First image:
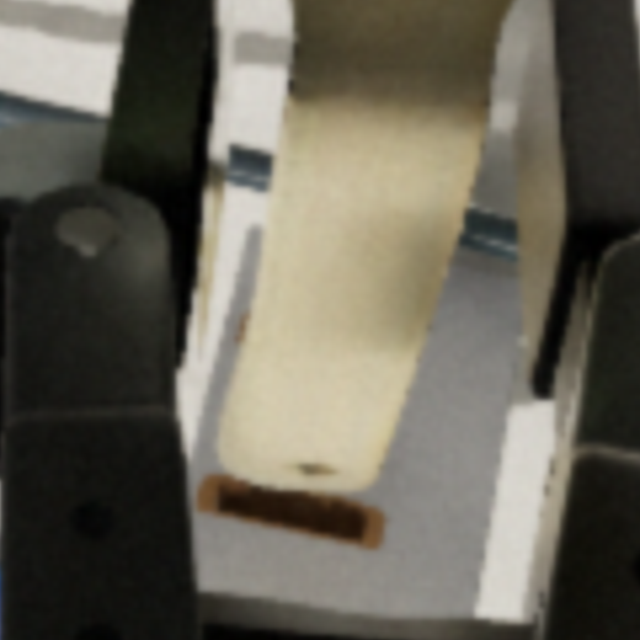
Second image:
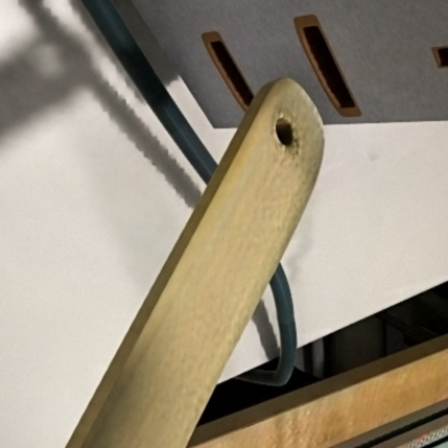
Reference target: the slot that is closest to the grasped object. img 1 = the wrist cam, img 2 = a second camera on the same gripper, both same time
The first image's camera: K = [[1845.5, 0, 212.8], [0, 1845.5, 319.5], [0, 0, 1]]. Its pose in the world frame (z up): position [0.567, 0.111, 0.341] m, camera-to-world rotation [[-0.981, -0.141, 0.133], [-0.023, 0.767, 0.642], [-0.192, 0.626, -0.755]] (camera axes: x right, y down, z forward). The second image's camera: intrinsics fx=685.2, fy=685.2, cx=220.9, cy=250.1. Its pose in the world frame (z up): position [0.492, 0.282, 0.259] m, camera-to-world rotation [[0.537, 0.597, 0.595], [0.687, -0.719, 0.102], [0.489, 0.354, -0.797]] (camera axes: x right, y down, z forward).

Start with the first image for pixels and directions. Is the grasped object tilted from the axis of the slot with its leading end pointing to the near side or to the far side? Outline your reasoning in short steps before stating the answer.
If it were straight, the grasped object would be seen about 24° from end-on
It's seen about 14° from end-on
Its back end leans 24 - 14 = 10° to the near side, so its leading end points to the far side
So: far side
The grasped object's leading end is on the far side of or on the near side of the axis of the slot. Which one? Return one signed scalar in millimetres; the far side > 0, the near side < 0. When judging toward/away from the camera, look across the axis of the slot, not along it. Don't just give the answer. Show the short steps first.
The first image: leading end at [296, 475], slot at [291, 508]
The second image: leading end at [303, 101], slot at [326, 69]
Let g be the gap along the axis, d the offset away from the first image's camera, and s the offset to the right in the first image
s ≈ 0.1 mm
In the first image it looks 6.0 mm out along the axis: 0.39 g + 0.92 d = 6.0
In the second image it looks 10.5 mm out along the axis: 0.75 g + 0.54 d - 0.39 s = 10.5
Solving: g = 13.5 mm, d = 0.8 mm
So: +0.8
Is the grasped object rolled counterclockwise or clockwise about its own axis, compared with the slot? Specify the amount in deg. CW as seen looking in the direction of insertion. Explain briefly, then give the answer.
Across its leading end, its midline runs from [256, 471] to [336, 479]
Matched to the slot, that would run from [257, 466] to [335, 484]
So it's rolled about 7° counterclockwise
So: 7° counterclockwise
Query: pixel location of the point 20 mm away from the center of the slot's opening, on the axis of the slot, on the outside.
[297, 464]
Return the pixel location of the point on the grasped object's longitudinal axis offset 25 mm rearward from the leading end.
[302, 440]
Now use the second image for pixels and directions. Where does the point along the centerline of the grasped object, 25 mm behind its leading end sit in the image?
[273, 161]
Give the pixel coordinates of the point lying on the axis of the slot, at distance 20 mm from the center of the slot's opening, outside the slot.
[294, 116]
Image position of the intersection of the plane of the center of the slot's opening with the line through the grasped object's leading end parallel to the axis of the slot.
[324, 69]
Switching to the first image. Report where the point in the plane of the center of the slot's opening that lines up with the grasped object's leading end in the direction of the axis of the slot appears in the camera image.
[292, 505]
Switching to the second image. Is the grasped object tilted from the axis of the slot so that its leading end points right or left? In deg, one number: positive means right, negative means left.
-6
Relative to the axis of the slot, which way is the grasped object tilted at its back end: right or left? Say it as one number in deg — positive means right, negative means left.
+6
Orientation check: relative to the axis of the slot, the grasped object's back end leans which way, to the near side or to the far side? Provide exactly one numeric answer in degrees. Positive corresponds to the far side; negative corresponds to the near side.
-9
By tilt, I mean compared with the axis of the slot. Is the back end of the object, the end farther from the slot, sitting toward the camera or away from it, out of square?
Toward the camera
